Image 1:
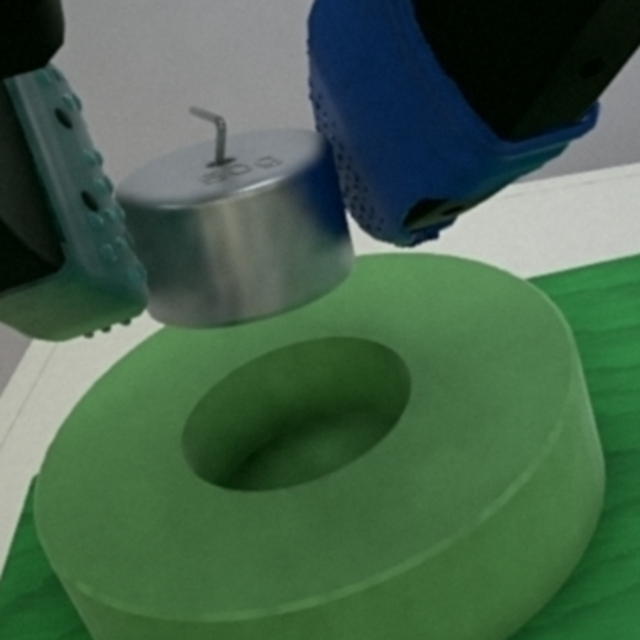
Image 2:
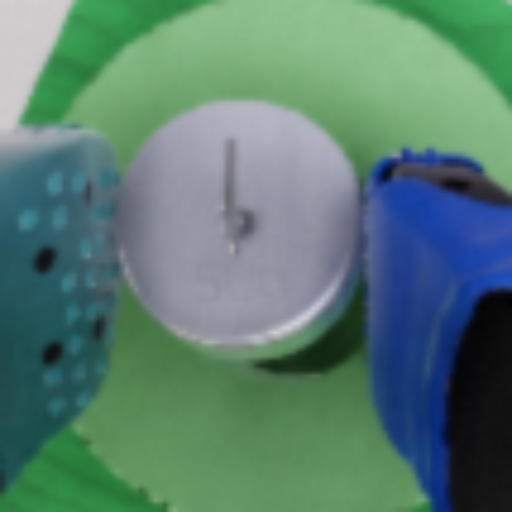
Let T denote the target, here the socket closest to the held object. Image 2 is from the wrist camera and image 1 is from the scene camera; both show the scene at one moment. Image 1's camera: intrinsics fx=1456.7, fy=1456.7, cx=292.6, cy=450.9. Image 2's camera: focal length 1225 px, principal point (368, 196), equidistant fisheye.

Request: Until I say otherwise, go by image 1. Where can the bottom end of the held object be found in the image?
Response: (251, 287)
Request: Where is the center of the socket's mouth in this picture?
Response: (294, 409)
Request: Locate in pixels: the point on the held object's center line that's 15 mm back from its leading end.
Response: (220, 160)
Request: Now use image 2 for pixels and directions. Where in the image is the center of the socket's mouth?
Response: (276, 263)
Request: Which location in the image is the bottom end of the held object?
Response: (250, 247)
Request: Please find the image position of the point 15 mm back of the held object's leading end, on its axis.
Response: (236, 219)
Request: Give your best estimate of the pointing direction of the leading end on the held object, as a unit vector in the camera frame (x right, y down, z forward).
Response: [-0.01, 0.22, 0.98]
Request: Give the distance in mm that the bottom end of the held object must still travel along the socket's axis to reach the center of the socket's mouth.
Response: 17 mm
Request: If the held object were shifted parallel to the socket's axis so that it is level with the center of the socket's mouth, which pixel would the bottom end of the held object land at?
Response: (283, 252)
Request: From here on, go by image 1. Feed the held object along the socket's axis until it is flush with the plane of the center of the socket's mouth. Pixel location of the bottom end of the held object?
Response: (296, 401)
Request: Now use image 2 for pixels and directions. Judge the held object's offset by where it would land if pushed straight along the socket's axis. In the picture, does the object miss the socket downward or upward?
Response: It misses upward in the picture.
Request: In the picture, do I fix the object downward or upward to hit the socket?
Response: Fix it downward in the picture.
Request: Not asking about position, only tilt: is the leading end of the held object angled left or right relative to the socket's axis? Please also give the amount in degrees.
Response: 9° left
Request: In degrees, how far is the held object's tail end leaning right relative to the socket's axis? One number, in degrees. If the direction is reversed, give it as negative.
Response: +9
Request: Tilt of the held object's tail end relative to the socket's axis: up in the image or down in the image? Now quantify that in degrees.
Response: 8° up
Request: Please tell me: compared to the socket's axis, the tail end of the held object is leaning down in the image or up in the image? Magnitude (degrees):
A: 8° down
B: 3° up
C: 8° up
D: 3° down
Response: C
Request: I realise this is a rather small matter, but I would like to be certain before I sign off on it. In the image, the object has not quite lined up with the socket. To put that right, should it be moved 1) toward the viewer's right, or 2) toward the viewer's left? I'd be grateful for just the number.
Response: 2
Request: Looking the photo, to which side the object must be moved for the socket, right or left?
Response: Left
